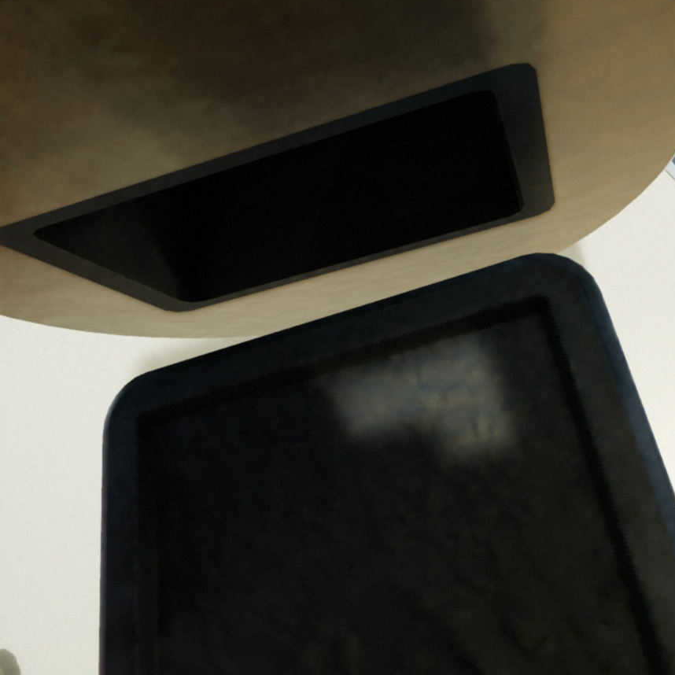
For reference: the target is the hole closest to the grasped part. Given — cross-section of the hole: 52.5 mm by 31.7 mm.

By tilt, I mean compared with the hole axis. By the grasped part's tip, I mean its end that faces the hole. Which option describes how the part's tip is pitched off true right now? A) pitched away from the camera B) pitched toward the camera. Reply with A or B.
A

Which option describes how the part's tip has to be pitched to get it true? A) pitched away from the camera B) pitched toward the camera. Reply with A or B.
B

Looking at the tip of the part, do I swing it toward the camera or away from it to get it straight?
Toward

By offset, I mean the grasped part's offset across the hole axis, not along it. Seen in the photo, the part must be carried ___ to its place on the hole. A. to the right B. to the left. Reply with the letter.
B

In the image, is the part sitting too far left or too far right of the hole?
Right
